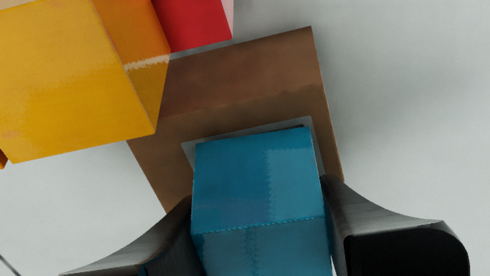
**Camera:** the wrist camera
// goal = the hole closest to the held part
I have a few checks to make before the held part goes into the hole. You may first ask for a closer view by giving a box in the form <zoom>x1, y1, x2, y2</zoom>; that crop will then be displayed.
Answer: <zoom>140, 6, 410, 276</zoom>
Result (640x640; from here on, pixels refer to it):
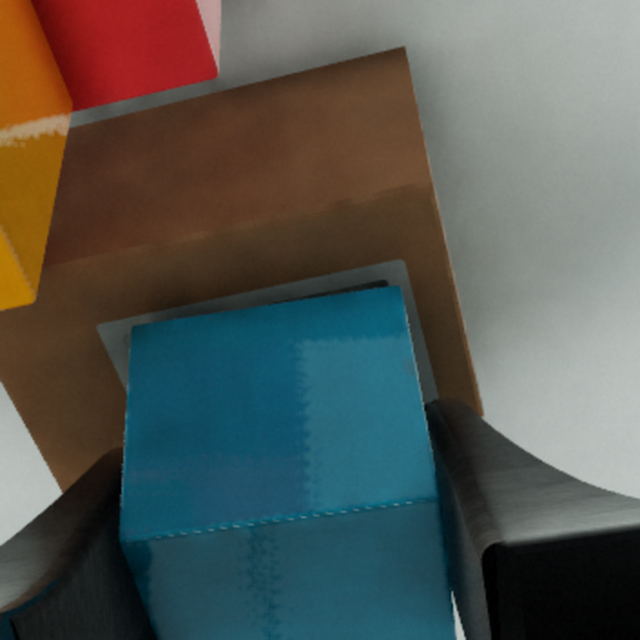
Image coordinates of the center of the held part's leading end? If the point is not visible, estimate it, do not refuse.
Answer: x=285, y=398
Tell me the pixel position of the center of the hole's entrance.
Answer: x=285, y=402
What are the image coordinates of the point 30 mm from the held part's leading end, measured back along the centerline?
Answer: x=296, y=556
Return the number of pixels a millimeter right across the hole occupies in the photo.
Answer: 6.4
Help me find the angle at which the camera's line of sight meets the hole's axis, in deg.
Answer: 44.6°
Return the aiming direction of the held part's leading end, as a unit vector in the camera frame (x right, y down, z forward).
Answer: [-0.03, -0.66, 0.75]
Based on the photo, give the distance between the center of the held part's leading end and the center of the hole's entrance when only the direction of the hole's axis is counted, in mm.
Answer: 2.5 mm
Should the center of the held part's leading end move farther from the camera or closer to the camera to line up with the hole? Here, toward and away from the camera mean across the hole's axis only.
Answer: Farther
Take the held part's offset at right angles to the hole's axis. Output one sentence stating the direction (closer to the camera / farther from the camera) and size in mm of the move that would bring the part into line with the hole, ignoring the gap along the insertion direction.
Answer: Move it 3.5 mm farther from the camera.
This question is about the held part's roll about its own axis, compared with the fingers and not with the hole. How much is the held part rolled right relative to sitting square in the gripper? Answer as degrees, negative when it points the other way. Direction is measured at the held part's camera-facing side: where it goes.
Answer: 0.5
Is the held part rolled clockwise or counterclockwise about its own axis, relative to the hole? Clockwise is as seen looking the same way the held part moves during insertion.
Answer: Clockwise
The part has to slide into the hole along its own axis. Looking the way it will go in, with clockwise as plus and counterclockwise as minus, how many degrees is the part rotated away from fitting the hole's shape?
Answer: +5.4°
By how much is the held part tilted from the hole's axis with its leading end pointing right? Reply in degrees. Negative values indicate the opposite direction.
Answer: -1.5
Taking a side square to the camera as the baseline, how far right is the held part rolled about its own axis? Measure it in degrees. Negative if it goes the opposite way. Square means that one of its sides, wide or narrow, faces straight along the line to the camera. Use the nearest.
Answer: -6.0
